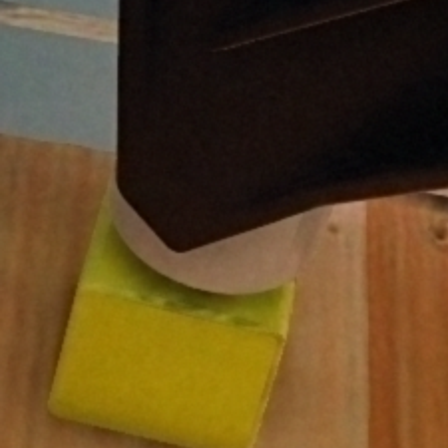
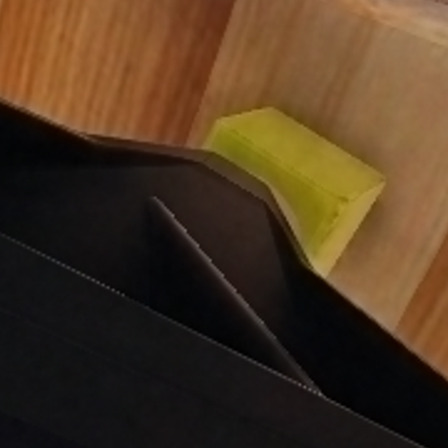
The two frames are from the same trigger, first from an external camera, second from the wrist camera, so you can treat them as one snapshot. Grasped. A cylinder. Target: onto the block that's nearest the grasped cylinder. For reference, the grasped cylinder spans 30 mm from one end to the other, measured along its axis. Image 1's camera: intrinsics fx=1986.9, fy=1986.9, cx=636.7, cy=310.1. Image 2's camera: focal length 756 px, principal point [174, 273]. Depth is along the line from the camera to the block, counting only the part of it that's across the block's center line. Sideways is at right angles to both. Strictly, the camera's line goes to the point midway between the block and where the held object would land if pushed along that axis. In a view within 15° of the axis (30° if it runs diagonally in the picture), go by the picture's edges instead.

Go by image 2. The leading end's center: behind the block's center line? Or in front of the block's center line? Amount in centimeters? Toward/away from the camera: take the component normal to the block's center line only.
0.15 cm behind
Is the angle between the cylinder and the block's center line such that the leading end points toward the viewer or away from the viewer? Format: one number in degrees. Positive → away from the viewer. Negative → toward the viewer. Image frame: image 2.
0.9
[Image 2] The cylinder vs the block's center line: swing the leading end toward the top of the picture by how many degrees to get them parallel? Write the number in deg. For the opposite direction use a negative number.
-0.8
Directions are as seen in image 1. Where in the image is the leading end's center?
[214, 218]
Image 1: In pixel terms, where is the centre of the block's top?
[202, 234]
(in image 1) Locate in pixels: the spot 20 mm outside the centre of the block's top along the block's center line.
[232, 132]
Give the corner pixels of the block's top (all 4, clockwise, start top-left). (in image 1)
[119, 140], [311, 188], [289, 333], [82, 285]
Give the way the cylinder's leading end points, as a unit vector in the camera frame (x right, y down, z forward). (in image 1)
[-0.37, 0.65, 0.66]
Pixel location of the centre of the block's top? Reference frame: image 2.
[241, 226]
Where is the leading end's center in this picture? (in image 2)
[227, 246]
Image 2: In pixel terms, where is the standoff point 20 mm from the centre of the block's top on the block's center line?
[192, 252]
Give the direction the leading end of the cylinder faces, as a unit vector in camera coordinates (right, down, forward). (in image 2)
[0.45, -0.27, 0.85]
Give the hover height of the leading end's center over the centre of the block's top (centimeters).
0.58
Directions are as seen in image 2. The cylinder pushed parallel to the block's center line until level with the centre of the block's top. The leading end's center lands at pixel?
[240, 238]
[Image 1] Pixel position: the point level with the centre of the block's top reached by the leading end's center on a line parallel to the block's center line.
[206, 247]
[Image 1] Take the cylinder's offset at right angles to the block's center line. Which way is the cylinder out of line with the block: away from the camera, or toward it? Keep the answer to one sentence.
It is out of line toward the camera.
